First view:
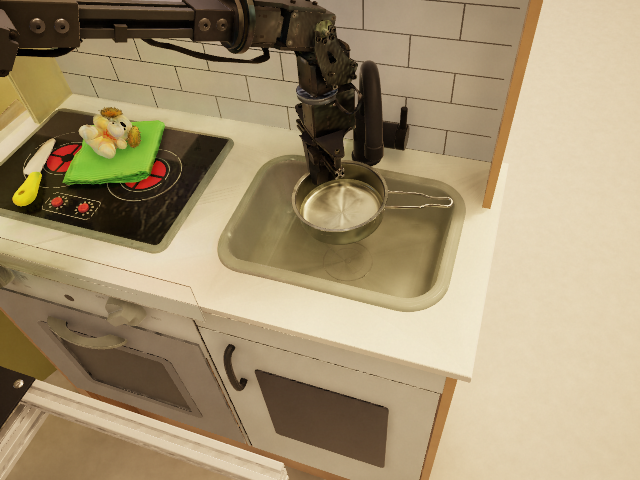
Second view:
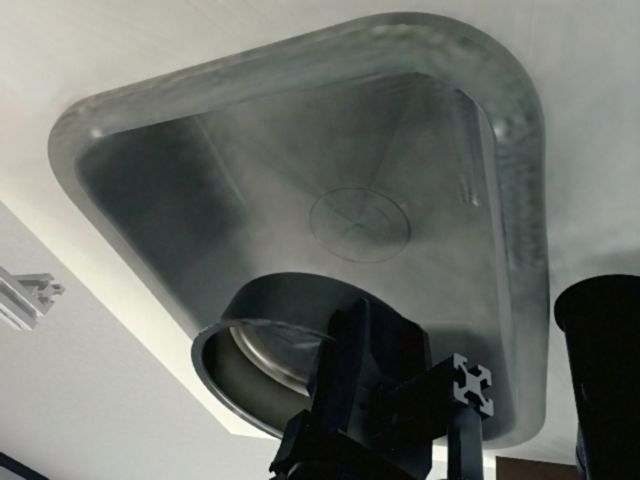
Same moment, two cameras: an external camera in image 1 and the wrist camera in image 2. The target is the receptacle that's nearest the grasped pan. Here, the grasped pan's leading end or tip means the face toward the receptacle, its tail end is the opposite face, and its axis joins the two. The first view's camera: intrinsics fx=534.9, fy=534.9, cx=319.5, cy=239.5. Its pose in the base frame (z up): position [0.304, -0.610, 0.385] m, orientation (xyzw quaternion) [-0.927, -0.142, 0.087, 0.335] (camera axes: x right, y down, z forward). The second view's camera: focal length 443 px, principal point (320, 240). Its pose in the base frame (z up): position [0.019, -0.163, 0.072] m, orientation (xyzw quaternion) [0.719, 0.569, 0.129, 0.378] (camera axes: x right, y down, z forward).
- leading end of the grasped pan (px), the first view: (342, 213)
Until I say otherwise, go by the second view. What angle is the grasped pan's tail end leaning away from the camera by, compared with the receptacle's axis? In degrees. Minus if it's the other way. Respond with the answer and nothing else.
-1
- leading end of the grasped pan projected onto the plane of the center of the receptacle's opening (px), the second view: (330, 324)
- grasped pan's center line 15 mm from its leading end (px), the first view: (340, 203)
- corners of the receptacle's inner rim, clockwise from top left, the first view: (274, 154), (461, 187), (432, 305), (216, 254)
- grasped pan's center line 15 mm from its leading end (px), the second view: (315, 369)
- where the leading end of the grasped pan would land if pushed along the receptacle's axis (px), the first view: (342, 218)
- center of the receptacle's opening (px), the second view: (327, 325)
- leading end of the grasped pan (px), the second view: (325, 340)
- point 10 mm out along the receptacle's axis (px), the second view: (322, 343)
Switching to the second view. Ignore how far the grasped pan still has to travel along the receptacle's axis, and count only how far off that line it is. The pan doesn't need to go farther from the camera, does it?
Yes, it does.
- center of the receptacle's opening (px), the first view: (342, 220)
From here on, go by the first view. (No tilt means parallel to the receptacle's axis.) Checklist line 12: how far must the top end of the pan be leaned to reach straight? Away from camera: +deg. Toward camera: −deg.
2°
